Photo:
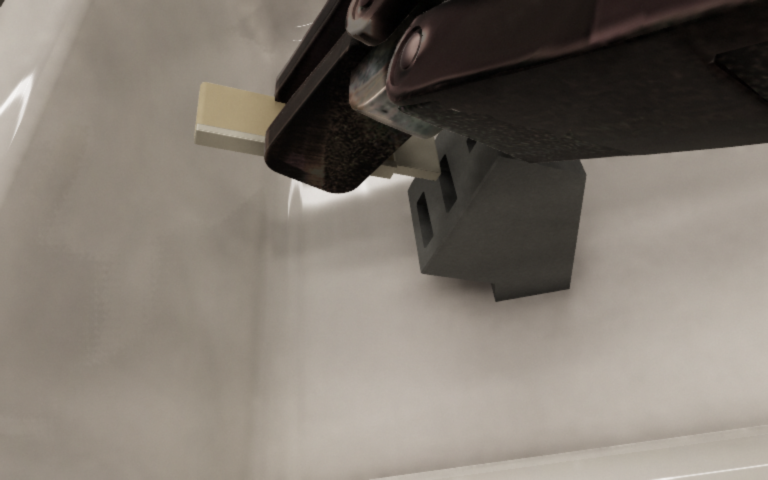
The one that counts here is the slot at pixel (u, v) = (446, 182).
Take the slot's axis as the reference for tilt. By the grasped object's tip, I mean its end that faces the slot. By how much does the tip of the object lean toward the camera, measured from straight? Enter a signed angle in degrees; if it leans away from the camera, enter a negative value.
-2°
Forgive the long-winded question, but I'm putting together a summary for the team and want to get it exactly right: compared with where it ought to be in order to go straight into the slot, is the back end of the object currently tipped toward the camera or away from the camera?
Toward
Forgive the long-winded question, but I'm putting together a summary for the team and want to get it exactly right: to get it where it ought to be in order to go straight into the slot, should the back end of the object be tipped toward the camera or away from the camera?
Away
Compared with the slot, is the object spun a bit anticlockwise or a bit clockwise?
clockwise
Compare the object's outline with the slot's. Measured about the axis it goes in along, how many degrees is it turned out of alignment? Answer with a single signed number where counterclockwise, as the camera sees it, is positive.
-4 degrees
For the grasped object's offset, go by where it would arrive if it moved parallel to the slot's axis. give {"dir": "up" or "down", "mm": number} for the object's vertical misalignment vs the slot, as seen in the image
{"dir": "up", "mm": 5.2}
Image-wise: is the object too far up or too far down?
Too far up
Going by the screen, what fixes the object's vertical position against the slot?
Bring it lower
